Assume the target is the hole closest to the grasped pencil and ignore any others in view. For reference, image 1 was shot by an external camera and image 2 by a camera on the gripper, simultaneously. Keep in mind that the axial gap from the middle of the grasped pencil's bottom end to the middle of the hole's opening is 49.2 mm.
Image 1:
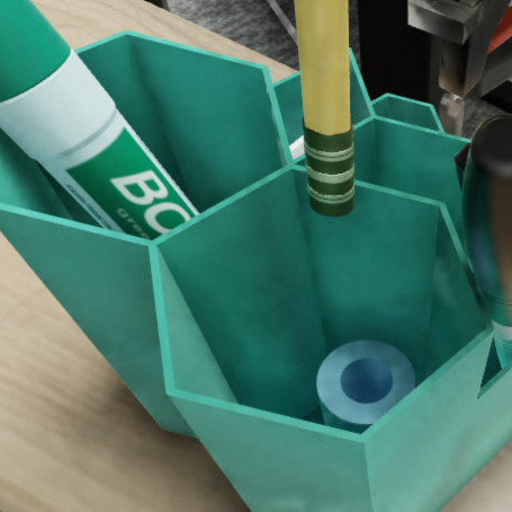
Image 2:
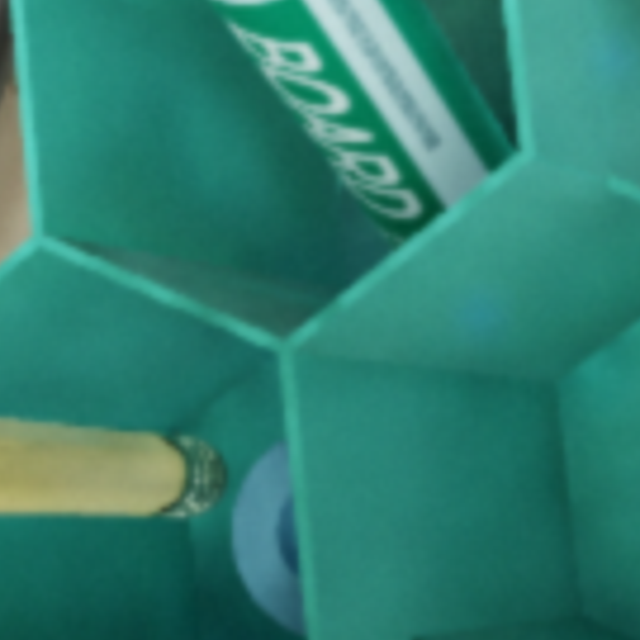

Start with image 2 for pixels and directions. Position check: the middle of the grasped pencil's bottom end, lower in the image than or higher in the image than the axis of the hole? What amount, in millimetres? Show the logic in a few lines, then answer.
Leading end at (189, 476), hole at (330, 533)
Gap along the axis ≈ 49.2 mm
Pushed straight in, it lands at (372, 479)
Its miss has a component of 53.3 px toward the top of the picture
Scale that way ≈ 8.79 px/mm
Offset = 53.3 / 8.79 = 6.1 mm
So: 6.1 mm higher

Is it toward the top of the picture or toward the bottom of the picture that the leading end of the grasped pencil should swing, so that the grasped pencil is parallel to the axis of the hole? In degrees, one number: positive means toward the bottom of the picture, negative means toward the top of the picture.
0

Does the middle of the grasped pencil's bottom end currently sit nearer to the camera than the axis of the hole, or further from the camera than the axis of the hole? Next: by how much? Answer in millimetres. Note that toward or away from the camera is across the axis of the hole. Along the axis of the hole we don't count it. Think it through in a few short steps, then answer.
Image 2: leading end at (189, 476), hole at (330, 533)
Image 1: leading end at (331, 204), hole at (366, 380)
Let g be the gap along the axis, d the offset away from image 2's camera, and s the offset downward in image 2
s ≈ -6.1 mm
In image 2 it looks 13.2 mm out along the axis: 0.37 g + 0.93 d + 0.03 s = 13.2
In image 1 it looks 31.5 mm out along the axis: 0.51 g - 0.77 d - 0.39 s = 31.5
Solving: g = 49.2 mm, d = -5.2 mm
So: 5.2 mm nearer

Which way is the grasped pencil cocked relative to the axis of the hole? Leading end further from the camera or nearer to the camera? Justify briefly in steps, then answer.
If it were straight, the grasped pencil would be seen about 25° from end-on
It's seen about 16° from end-on
Its back end leans 25 - 16 = 9° nearer to the camera, so its leading end points further from the camera
So: Further
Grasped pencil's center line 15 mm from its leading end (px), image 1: (327, 120)
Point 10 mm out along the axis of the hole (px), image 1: (364, 358)
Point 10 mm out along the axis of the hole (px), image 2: (296, 534)
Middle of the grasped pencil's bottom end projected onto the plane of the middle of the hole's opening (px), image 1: (352, 356)
